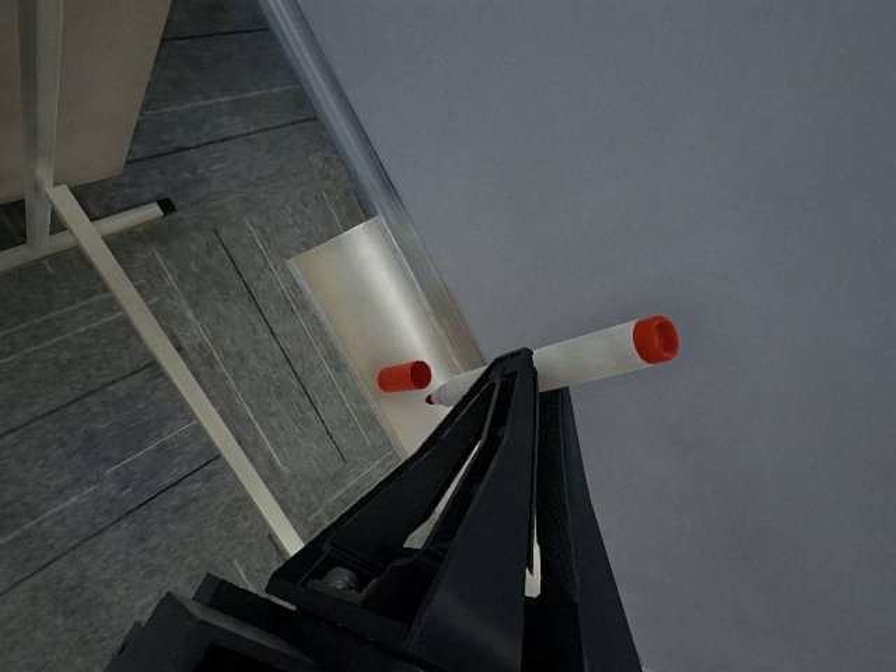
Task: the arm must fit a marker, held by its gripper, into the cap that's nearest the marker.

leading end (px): (426, 400)
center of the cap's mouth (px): (420, 374)
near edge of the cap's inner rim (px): (410, 375)
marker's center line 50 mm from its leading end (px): (520, 375)
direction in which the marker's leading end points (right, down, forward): [-0.56, 0.24, 0.79]
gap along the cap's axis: 1.1 mm
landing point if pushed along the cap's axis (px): (424, 400)

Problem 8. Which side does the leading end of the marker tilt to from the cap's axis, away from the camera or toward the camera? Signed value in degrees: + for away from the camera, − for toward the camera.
3

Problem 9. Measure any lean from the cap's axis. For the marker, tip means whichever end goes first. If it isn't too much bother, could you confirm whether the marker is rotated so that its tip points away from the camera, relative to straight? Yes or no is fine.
Yes

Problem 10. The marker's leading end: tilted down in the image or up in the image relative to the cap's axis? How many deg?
down, 6 degrees

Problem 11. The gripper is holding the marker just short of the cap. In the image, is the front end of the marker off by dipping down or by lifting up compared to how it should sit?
down
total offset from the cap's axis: 9.5 mm
